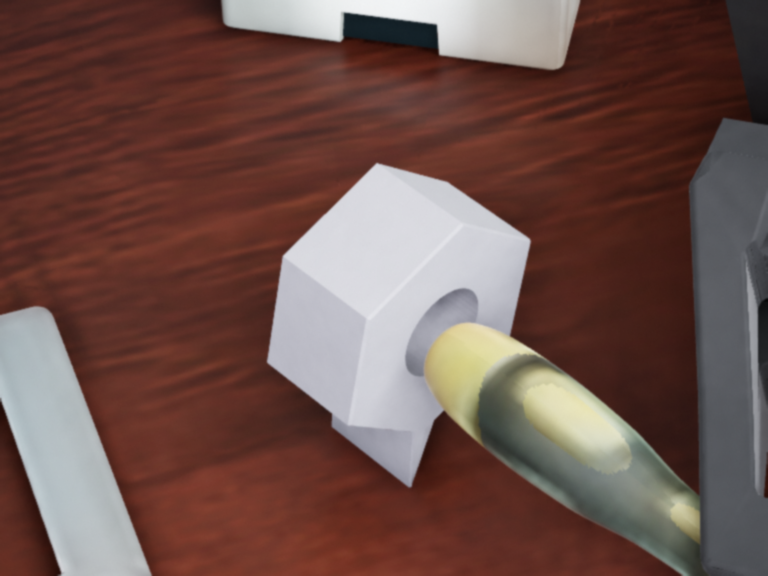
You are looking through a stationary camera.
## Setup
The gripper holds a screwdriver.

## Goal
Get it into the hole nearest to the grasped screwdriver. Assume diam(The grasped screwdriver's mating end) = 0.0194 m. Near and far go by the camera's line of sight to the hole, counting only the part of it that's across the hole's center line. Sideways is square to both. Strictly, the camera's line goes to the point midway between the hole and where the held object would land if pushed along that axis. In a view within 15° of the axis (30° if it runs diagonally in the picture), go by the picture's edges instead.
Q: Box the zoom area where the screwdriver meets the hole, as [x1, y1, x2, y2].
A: [310, 186, 700, 576]
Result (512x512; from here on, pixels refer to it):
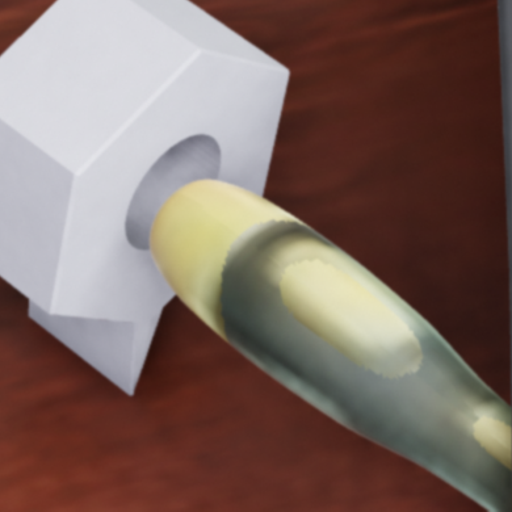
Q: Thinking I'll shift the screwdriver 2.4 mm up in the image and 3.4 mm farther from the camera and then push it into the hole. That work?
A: Not yet. Swing the screwdriver's tail end 6 deg farther from the camera, pivoting on its leading end. Then make that move, and guide it straight in.
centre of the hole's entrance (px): (173, 192)
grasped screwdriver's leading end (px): (176, 214)
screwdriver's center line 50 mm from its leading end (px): (412, 394)
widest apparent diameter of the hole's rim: 135 px
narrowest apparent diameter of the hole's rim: 66 px
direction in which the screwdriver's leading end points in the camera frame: [-0.64, -0.49, 0.60]
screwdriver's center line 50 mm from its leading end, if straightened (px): (427, 399)
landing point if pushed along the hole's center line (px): (155, 198)
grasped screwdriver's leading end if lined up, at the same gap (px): (194, 207)
